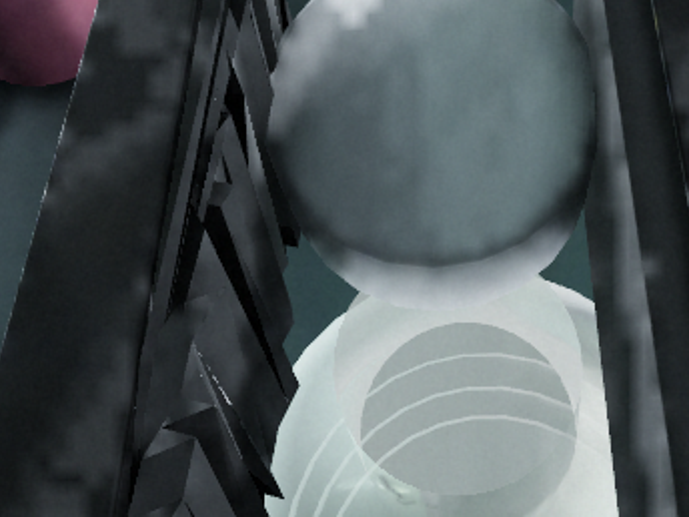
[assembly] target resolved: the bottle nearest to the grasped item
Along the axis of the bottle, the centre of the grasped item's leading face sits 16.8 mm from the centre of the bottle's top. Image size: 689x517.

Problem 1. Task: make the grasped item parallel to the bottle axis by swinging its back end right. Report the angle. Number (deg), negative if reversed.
-1
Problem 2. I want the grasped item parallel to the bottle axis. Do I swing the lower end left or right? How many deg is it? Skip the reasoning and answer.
1° right
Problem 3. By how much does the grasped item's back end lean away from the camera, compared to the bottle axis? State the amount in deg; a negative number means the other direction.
-7
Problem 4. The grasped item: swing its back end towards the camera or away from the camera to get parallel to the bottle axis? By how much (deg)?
7° away
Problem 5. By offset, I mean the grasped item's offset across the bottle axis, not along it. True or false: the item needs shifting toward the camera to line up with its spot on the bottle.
True
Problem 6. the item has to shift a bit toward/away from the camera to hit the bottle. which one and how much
toward, 11 mm
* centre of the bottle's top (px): (456, 361)
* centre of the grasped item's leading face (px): (436, 160)
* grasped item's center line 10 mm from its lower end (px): (431, 113)
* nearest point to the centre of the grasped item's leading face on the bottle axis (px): (444, 289)
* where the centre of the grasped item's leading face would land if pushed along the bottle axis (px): (448, 243)
